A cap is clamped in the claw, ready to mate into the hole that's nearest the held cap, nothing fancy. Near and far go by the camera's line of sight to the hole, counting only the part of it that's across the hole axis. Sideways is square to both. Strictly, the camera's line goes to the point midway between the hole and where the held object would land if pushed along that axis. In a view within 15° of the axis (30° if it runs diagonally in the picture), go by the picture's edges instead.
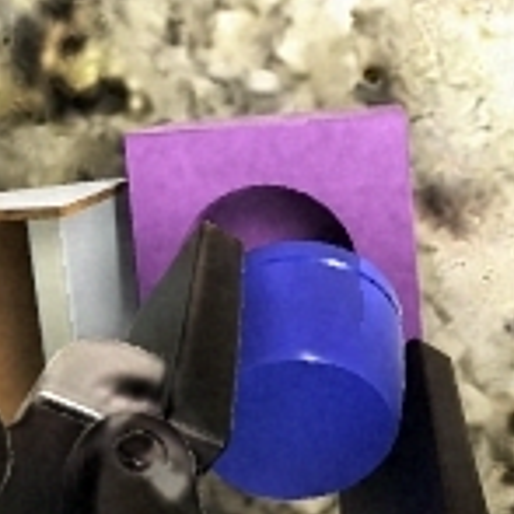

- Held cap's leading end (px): (297, 321)
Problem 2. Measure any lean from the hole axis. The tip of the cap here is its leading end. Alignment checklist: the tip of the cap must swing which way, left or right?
right
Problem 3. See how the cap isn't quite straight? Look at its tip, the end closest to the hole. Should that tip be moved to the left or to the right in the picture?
Right
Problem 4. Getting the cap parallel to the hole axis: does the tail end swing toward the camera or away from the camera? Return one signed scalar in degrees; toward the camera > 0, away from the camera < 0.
18
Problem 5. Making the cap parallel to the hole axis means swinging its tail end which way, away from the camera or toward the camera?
Toward
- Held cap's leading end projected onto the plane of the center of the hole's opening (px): (309, 285)
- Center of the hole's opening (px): (267, 274)
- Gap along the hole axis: 20 mm
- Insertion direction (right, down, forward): [0.04, -0.06, 1.00]
